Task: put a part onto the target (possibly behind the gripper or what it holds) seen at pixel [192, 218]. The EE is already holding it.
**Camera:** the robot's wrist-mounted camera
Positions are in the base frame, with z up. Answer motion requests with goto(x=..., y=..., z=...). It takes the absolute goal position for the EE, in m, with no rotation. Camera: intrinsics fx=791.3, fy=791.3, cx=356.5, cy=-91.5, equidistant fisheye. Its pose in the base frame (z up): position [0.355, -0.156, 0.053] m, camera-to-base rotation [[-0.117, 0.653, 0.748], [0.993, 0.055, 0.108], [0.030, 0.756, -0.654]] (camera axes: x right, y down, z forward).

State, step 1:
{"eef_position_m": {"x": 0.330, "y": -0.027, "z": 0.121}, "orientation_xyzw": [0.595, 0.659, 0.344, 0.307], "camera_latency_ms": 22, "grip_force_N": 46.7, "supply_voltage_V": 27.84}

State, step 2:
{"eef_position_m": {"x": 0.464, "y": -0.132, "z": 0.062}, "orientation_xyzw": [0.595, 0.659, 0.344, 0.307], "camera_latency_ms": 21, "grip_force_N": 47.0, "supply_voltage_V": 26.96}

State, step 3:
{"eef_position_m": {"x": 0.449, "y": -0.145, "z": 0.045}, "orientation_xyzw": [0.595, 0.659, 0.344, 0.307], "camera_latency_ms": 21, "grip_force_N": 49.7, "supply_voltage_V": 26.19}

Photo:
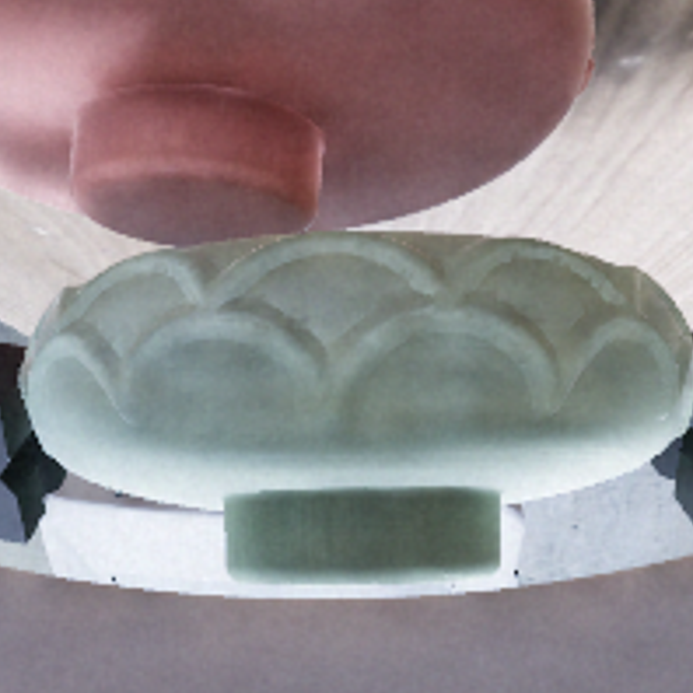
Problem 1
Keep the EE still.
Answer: goto(x=0.449, y=-0.145, z=0.045)
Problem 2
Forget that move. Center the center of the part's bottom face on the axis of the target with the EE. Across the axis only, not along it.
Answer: goto(x=0.442, y=-0.162, z=0.045)
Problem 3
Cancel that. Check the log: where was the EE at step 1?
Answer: {"x": 0.330, "y": -0.027, "z": 0.121}
